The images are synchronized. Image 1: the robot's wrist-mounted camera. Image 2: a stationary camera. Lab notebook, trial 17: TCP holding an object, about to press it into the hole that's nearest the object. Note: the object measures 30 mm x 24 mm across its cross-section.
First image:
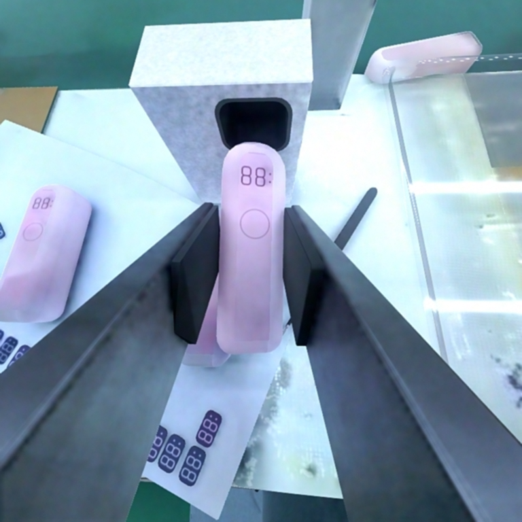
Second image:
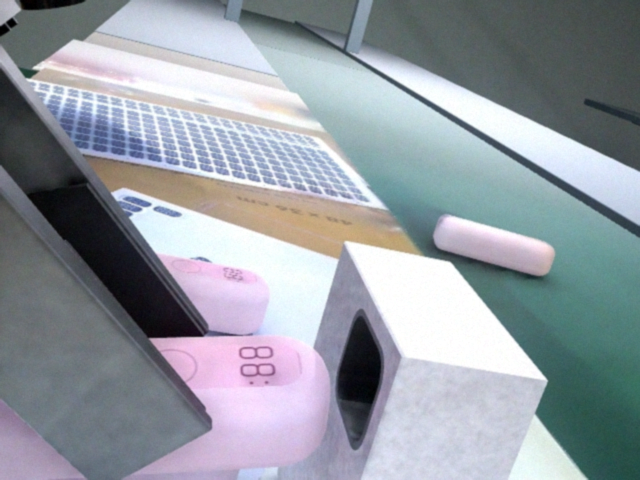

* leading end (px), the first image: [253, 151]
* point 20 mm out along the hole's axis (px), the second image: [281, 364]
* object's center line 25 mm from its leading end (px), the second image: [229, 401]
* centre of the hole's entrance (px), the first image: [254, 128]
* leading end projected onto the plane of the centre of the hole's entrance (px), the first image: [254, 142]

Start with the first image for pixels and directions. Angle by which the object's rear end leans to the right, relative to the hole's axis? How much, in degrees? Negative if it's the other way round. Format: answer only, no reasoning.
1
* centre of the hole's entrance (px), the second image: [357, 376]

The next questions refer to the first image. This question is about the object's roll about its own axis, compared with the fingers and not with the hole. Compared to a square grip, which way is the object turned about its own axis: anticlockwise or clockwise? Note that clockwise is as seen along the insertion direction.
clockwise

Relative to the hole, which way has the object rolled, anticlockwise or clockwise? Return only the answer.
clockwise

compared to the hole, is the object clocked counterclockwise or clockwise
clockwise
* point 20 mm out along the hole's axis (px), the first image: [252, 164]
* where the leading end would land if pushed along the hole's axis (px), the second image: [348, 400]
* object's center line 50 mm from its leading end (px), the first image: [251, 250]

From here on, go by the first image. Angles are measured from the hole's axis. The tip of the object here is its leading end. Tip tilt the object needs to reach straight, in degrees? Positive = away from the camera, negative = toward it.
+12°
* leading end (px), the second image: [327, 397]

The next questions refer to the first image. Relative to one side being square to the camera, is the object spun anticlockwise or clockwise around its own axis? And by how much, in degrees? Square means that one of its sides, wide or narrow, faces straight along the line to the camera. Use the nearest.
clockwise, 7 degrees
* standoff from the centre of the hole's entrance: 5.8 mm

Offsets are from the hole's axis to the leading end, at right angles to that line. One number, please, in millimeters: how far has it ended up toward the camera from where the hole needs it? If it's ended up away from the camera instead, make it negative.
-7.7 mm

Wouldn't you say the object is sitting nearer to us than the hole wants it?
No
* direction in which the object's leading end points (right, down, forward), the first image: [0.03, -1.00, 0.05]
